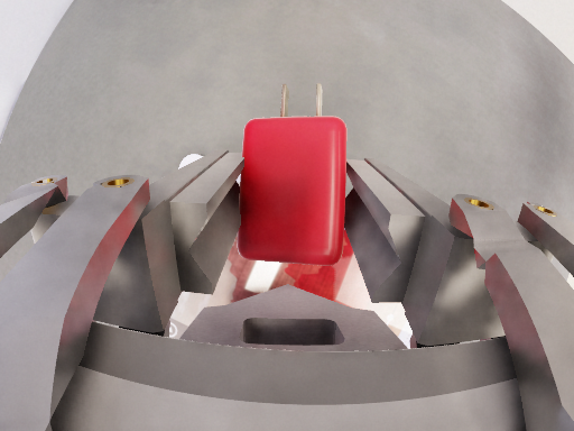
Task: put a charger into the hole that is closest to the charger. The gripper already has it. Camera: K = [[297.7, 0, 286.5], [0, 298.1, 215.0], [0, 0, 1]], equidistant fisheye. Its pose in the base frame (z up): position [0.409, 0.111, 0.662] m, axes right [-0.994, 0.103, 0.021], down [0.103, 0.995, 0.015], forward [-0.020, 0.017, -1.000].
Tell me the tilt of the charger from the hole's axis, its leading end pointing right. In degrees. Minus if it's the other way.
-1
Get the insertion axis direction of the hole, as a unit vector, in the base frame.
[0.13, 0.99, 0.00]
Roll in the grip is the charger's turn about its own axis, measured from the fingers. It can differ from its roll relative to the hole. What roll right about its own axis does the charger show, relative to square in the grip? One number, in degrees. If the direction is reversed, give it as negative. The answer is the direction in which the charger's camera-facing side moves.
-12
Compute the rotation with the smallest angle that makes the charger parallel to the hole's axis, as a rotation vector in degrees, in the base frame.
[0, 0, 1]
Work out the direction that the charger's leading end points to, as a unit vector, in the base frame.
[0.14, 0.99, 0.00]
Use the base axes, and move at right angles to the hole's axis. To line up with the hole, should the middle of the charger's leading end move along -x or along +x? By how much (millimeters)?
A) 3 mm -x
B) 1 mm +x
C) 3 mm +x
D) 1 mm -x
D
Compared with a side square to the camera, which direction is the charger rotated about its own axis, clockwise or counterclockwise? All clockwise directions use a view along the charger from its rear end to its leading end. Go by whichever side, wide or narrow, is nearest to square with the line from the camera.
clockwise
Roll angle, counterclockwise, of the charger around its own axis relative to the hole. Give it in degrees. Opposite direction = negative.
-13
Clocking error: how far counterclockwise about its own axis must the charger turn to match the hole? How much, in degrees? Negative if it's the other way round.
13
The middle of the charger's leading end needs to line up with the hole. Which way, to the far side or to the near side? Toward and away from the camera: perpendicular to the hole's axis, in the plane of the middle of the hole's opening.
far side
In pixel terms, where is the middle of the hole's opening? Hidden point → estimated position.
(291, 330)
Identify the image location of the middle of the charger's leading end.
(291, 259)
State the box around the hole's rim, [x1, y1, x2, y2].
[236, 317, 347, 344]
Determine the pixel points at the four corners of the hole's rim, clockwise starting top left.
(245, 317), (335, 318), (347, 344), (236, 342)
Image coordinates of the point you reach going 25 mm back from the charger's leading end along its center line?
(294, 189)
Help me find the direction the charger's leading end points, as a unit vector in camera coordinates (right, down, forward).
[-0.04, 1.00, 0.02]
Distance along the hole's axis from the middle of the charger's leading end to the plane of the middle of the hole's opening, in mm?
29 mm
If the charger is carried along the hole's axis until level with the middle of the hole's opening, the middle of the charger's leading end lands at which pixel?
(288, 334)
